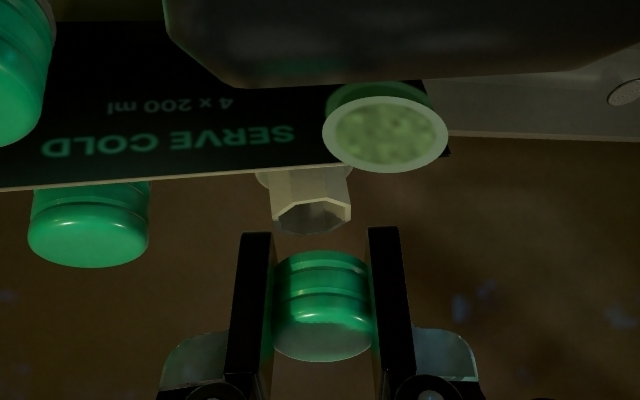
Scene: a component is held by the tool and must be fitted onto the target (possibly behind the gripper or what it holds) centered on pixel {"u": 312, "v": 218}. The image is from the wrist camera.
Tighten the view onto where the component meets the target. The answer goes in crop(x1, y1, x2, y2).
crop(190, 160, 430, 400)
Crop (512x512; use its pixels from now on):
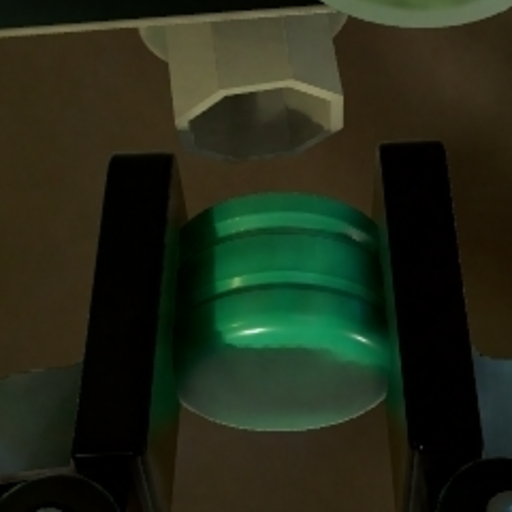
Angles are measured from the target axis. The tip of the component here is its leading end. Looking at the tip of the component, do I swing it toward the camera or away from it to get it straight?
Toward
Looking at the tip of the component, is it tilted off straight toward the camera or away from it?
Away
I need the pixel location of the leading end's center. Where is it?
(279, 253)
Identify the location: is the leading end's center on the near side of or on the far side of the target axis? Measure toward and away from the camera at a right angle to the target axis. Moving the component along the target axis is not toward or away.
Far side
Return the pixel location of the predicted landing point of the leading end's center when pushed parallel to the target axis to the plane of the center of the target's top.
(265, 159)
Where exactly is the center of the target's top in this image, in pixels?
(261, 124)
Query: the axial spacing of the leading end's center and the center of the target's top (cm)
1.23 cm
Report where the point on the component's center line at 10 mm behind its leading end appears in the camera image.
(281, 331)
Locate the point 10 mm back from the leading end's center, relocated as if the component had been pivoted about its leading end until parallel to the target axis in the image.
(291, 337)
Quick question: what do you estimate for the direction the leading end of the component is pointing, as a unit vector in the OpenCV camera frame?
[-0.02, -0.75, 0.66]
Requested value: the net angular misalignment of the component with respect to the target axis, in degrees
14°
